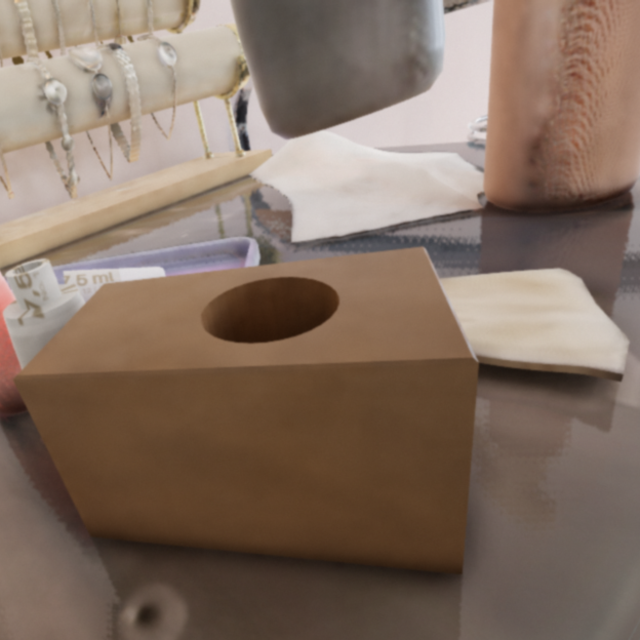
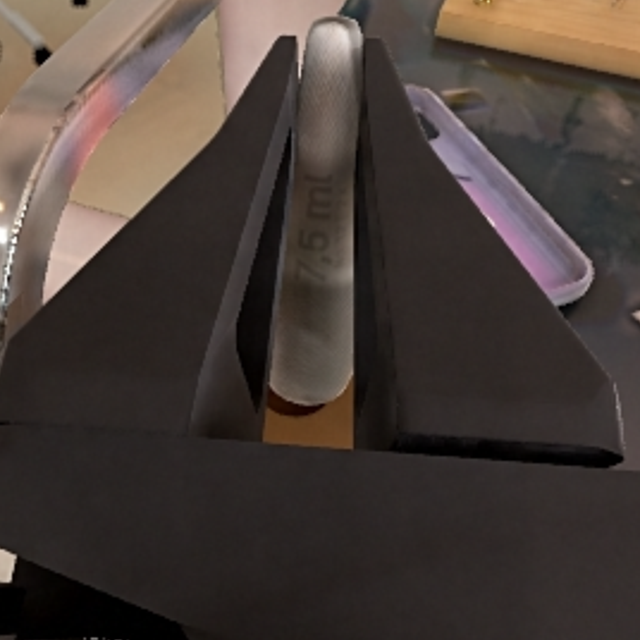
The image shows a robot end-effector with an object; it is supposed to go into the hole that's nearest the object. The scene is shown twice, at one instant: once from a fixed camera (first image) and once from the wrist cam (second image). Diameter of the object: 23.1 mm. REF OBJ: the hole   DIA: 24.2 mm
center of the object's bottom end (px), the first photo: [353, 115]
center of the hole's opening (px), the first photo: [267, 306]
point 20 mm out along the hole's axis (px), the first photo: [248, 193]
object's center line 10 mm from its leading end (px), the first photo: [337, 31]
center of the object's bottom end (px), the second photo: [307, 375]
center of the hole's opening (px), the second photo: [294, 381]
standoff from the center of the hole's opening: 28.4 mm
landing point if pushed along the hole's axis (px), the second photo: [304, 428]
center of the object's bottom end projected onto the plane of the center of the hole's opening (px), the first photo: [364, 305]
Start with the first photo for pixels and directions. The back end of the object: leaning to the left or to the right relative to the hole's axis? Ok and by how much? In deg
left, 7.2°
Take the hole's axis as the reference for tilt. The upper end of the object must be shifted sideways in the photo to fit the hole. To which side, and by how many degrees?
Right, 7.2°
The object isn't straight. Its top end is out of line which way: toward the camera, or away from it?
away
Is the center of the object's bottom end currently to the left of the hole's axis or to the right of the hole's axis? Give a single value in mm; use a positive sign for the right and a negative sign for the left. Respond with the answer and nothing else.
15.5
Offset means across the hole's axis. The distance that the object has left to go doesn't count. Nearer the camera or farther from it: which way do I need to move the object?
Farther from it.
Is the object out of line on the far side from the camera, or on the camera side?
On the camera side, 3.8 mm.
